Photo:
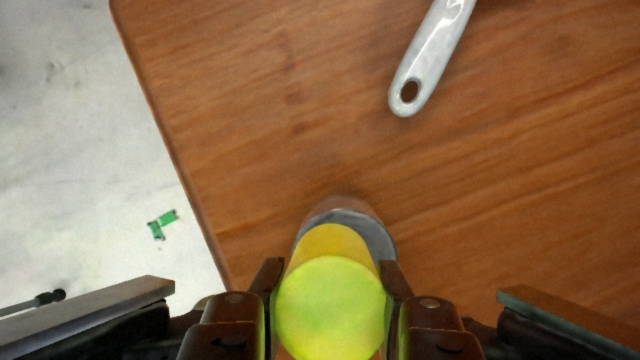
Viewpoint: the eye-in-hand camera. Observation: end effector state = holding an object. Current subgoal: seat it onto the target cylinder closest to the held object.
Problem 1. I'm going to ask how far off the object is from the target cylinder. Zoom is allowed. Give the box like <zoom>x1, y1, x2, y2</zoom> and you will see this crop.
<zoom>260, 150, 470, 360</zoom>
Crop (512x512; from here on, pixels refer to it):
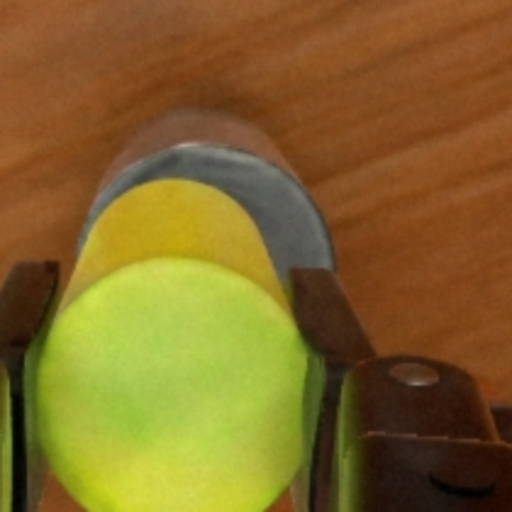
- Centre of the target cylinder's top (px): [205, 275]
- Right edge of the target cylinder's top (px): [338, 276]
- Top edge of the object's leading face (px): [174, 177]
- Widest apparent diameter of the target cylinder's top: 264 px
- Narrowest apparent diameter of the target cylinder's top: 257 px
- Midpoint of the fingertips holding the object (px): [174, 336]
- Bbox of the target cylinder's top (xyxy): [74, 145, 336, 402]
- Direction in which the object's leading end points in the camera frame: [0.03, -0.04, 1.00]
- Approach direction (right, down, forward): [0.03, -0.07, 1.00]
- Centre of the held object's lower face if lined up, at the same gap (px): [206, 283]
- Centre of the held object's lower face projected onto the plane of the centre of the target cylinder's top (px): [174, 262]
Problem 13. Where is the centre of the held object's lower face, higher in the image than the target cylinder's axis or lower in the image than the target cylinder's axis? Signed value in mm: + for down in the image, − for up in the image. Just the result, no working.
-2.1
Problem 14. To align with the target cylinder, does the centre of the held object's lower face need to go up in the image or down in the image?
Down
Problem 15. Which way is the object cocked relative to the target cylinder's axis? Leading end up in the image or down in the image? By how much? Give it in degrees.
Down, 1 degree
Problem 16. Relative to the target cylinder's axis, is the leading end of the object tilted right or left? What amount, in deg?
0 degrees
